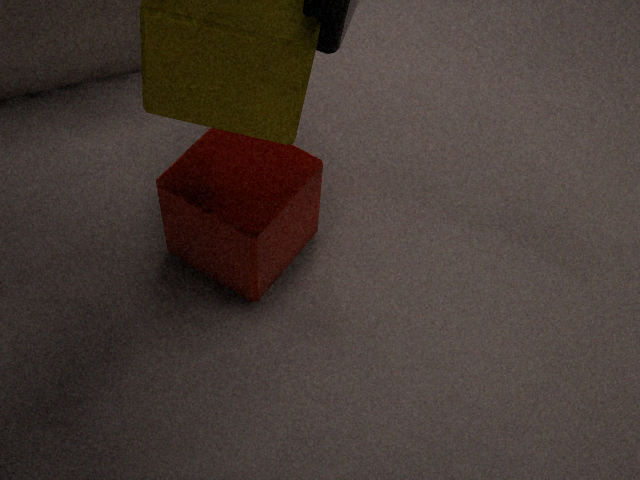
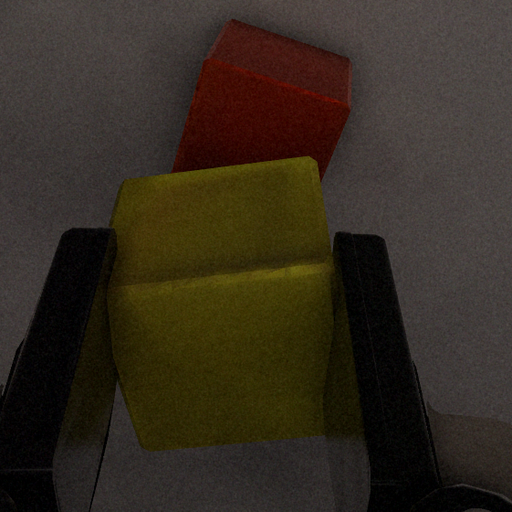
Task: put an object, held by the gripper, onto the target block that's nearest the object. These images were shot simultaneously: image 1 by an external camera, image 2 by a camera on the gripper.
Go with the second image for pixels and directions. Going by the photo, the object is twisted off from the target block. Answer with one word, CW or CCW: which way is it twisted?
CCW
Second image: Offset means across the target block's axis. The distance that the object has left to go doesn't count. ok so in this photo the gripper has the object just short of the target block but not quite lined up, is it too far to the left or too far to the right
too far to the right
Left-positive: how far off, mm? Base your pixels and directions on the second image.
-1 mm
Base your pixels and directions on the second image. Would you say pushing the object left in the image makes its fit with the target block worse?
No
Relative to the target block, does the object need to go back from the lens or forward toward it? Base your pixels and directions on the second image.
Forward toward the lens, 2 mm.
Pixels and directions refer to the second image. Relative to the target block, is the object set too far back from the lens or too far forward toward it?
Too far back from the lens, 2 mm.
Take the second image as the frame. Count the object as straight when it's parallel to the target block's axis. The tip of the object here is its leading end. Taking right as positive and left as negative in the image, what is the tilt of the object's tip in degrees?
-8°
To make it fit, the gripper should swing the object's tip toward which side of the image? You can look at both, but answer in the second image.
Right
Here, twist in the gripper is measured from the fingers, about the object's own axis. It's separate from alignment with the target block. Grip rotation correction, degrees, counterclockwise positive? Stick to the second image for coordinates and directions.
-11°
